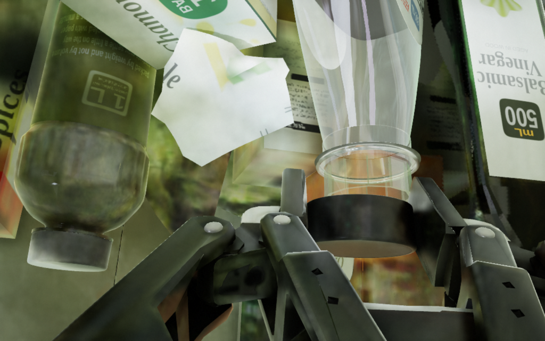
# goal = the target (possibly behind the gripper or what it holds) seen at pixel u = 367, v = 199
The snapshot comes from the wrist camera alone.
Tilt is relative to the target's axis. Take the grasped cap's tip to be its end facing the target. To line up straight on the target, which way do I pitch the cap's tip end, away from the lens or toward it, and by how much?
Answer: Away from the lens, 2°
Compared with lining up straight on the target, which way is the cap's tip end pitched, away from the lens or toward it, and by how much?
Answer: Toward the lens, 2°
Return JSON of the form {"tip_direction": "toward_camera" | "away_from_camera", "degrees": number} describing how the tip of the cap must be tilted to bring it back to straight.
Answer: {"tip_direction": "away_from_camera", "degrees": 2}
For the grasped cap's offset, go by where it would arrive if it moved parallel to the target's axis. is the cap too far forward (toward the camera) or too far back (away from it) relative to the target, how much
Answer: too far forward, 10.8 mm
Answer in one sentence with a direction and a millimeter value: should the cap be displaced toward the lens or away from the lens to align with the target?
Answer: It should be displaced 10.8 mm away from the lens.
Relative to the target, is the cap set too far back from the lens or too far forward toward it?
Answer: Too far forward toward the lens, 10.8 mm.
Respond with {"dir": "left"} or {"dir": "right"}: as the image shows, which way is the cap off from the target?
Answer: {"dir": "left"}
